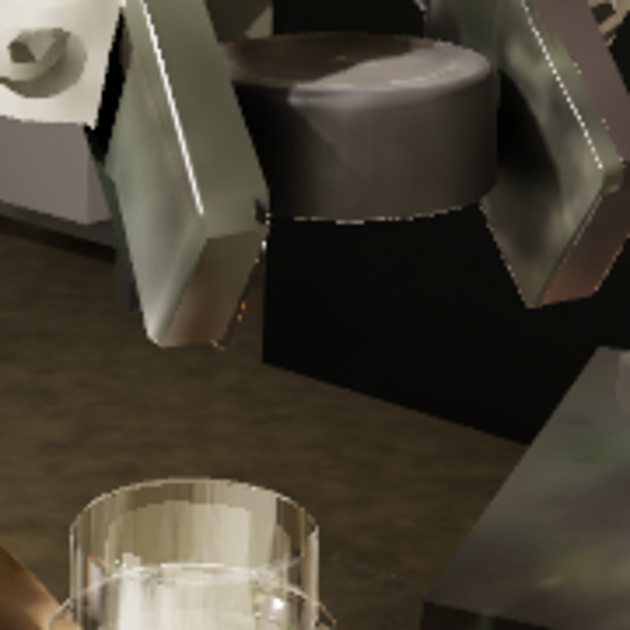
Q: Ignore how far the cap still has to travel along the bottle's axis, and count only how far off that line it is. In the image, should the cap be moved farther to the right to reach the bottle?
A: No
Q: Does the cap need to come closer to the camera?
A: Yes.
